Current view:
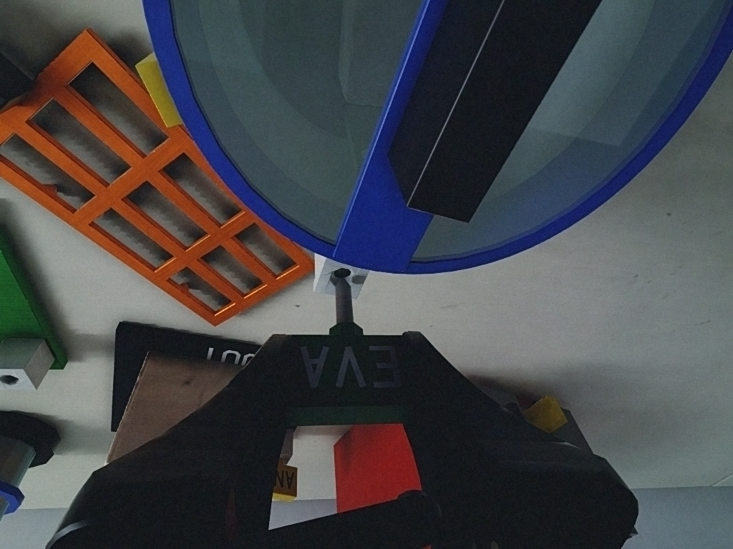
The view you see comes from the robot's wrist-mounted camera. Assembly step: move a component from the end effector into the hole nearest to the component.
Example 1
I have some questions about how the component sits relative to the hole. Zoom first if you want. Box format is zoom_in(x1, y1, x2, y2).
zoom_in(290, 240, 390, 340)
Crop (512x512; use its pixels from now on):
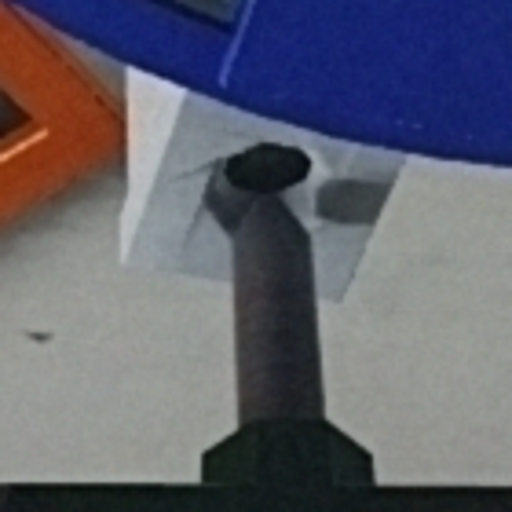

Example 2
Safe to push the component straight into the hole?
Yes. It's lined up and straight, so slide it straight in.

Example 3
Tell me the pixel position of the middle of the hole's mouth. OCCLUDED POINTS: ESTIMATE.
(271, 191)

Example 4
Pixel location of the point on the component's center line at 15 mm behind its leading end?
(277, 343)

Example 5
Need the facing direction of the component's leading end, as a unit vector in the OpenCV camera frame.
[-0.08, -0.64, 0.76]

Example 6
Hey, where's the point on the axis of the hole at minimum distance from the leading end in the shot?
(272, 197)

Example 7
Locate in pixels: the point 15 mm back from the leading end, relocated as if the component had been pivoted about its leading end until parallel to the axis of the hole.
(283, 343)
